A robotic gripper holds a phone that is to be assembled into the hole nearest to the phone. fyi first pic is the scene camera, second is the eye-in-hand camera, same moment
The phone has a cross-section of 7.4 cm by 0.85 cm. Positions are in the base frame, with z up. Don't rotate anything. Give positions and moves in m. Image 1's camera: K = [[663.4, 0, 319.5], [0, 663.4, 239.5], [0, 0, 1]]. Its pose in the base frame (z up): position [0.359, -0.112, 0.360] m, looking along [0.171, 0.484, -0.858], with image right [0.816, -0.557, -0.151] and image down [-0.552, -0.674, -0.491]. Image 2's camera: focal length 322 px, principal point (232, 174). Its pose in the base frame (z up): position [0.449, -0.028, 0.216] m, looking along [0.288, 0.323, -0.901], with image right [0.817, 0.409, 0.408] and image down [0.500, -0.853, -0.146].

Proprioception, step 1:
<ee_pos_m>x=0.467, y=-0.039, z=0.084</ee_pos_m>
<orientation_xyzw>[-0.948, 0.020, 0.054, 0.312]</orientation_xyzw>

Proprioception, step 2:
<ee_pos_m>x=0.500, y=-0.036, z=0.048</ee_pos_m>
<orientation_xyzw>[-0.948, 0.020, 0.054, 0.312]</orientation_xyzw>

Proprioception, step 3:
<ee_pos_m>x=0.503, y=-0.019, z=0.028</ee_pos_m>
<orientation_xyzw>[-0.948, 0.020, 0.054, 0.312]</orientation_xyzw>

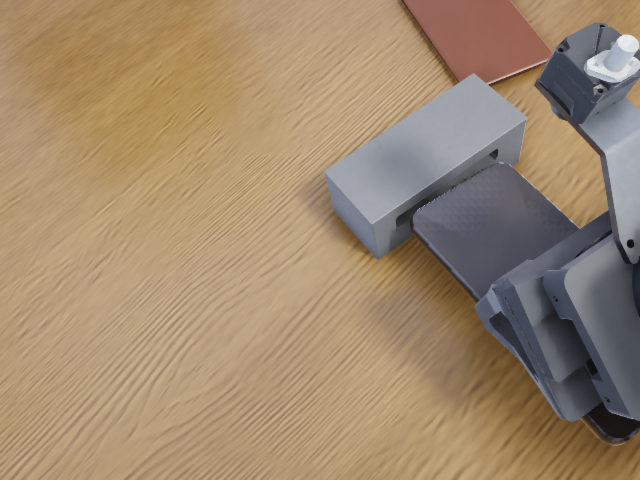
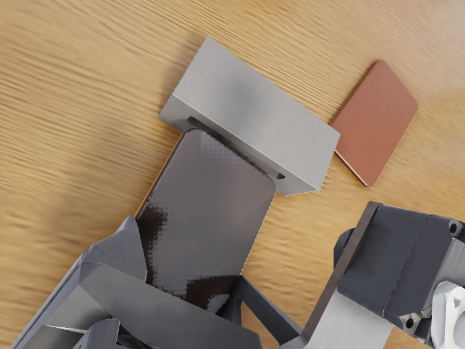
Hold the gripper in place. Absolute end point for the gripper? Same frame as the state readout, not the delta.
x=0.503, y=-0.019, z=0.028
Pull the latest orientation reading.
[-0.948, 0.020, 0.054, 0.312]
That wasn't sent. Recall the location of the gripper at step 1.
x=0.467, y=-0.039, z=0.084
